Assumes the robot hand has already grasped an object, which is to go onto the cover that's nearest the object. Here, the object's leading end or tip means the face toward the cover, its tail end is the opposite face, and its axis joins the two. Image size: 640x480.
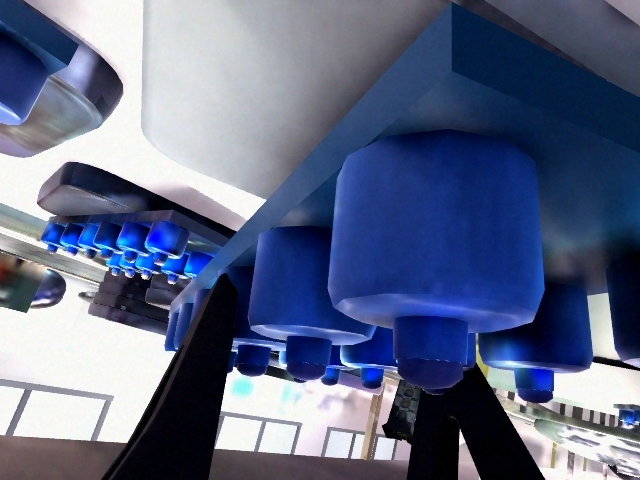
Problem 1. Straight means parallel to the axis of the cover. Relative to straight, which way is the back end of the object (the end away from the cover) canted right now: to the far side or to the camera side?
Camera side

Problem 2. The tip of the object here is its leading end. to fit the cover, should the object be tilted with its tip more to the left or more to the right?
right

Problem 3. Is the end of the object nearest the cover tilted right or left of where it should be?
left

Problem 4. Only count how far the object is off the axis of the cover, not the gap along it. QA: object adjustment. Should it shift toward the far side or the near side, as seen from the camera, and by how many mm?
Near side, 6.4 mm

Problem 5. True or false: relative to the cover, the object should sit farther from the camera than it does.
False

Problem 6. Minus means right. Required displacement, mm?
1.3 mm

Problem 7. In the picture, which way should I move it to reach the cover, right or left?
left

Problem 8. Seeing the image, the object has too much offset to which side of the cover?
The right
